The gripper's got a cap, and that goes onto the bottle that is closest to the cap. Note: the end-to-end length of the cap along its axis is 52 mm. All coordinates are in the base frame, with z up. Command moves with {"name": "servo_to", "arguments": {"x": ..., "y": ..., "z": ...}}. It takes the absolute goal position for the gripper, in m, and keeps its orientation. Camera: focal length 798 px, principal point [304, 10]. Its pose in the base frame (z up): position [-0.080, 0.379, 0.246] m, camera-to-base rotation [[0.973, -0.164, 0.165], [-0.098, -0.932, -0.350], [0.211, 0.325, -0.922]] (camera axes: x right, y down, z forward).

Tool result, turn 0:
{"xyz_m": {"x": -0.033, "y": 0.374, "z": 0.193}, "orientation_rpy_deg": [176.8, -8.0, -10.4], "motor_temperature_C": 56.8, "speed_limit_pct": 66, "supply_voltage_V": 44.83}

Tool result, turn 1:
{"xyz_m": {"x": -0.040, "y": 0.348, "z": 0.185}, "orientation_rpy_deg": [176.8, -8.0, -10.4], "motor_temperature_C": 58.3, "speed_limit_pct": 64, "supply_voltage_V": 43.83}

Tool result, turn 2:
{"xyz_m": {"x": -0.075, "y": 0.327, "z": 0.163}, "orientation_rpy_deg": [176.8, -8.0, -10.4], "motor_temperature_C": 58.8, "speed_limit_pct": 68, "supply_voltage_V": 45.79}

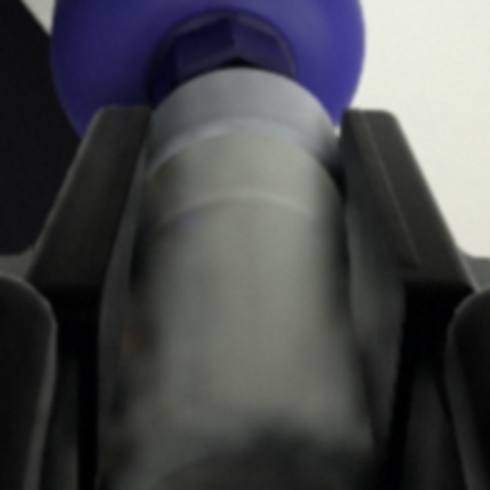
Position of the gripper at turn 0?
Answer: {"x": -0.033, "y": 0.374, "z": 0.193}
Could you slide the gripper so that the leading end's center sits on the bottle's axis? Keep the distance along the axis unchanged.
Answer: {"name": "servo_to", "arguments": {"x": -0.075, "y": 0.331, "z": 0.163}}
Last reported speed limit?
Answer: 68%
